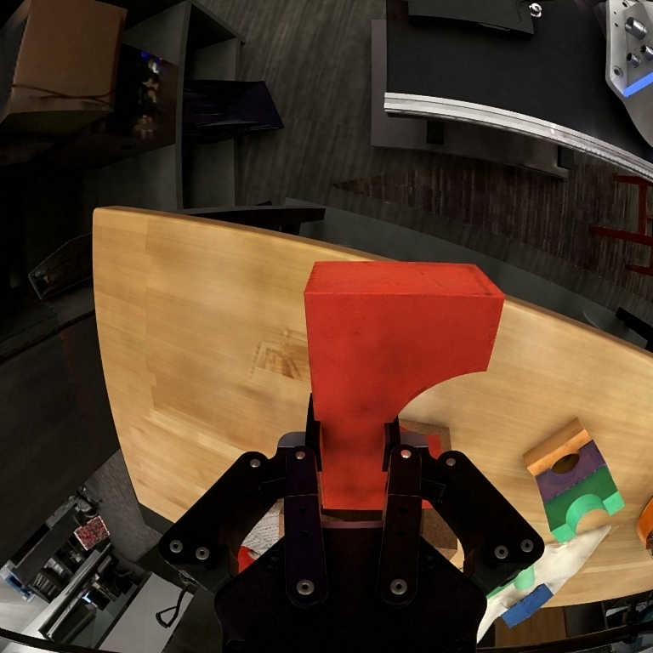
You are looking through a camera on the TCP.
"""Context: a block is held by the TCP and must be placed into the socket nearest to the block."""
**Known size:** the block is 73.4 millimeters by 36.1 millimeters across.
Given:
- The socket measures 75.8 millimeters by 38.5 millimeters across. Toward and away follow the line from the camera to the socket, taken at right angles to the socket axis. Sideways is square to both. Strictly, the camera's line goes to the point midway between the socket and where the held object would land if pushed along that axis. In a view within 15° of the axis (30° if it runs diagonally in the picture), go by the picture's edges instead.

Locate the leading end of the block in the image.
(379, 487)
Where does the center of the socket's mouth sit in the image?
(373, 504)
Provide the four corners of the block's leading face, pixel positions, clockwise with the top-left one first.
(327, 465), (429, 465), (435, 508), (322, 508)
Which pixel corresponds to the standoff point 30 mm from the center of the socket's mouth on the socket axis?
(382, 478)
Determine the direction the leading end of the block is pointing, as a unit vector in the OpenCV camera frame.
[0.04, 0.87, 0.49]
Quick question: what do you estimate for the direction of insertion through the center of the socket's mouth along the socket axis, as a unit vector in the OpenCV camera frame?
[-0.11, 0.92, 0.38]
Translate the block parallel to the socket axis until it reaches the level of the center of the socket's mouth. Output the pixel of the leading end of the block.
(373, 504)
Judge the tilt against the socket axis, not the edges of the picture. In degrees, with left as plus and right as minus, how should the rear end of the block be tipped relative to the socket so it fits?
-5°
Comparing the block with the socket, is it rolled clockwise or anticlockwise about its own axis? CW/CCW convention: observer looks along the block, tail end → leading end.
Anticlockwise
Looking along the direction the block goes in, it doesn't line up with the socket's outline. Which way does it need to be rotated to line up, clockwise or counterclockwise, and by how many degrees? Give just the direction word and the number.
clockwise 10
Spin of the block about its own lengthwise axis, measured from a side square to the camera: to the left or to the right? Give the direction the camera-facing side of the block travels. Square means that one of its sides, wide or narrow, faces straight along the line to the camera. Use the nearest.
Right
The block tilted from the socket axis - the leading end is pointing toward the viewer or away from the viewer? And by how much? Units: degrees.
10° away
